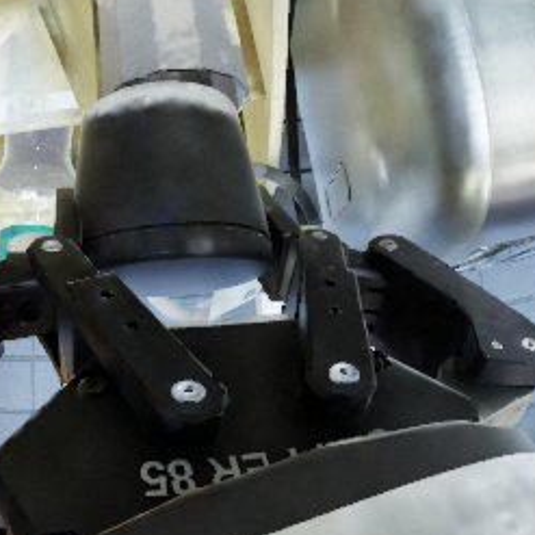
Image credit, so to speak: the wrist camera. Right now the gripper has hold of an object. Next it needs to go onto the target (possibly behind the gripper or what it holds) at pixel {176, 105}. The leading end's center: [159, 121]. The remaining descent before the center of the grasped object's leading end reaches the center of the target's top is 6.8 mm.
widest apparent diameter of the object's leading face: 155 px
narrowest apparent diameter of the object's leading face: 73 px
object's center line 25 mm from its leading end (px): [164, 194]
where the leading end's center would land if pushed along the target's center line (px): [157, 102]
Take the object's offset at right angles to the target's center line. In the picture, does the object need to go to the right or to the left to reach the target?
It needs to go to the right.
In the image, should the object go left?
No
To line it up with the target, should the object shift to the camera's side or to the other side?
the other side
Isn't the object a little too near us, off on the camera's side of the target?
Yes
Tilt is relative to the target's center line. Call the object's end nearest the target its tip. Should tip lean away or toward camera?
toward
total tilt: 3°
